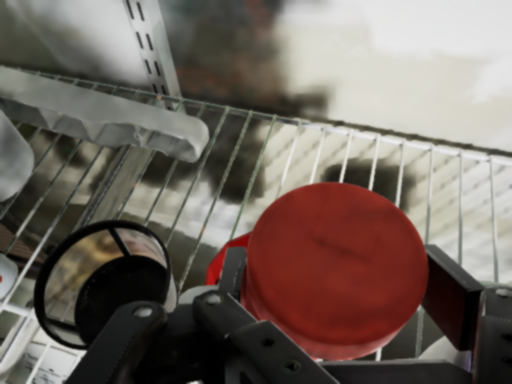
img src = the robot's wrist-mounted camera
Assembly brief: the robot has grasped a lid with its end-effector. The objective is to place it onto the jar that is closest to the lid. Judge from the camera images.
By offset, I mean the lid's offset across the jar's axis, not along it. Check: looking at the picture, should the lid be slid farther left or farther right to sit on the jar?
Farther left
